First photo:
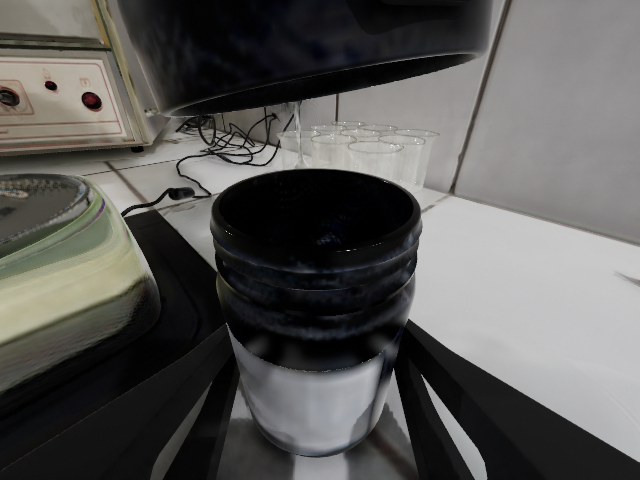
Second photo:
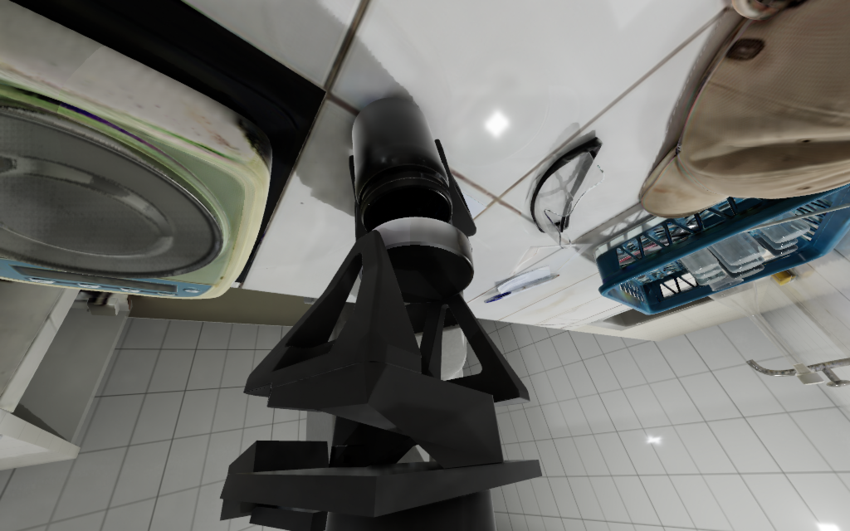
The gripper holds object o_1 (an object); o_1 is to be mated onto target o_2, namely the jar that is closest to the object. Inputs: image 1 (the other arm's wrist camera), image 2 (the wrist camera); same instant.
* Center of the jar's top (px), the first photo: (316,195)
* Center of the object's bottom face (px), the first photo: (317,91)
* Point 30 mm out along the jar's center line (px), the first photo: (316,71)
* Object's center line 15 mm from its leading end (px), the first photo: (304,6)
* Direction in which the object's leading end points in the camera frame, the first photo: [0.16, 0.88, 0.45]
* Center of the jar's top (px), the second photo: (408,220)
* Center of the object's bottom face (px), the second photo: (416,255)
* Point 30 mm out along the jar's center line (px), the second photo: (416,258)
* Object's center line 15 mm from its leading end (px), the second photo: (416,276)
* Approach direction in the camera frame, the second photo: [-0.19, -0.84, 0.51]
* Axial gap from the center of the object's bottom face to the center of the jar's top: 0.0261 m
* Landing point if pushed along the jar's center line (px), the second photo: (409,222)
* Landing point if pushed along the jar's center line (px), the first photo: (317,199)

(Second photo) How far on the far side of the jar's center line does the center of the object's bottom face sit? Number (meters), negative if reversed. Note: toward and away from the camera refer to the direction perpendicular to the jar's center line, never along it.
+0.0026

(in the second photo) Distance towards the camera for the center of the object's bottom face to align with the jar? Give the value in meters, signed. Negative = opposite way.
+0.0026

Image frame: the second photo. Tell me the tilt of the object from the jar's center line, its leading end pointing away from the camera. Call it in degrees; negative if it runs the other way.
+4.6

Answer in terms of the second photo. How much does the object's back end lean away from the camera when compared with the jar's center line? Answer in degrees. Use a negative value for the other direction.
-4.6
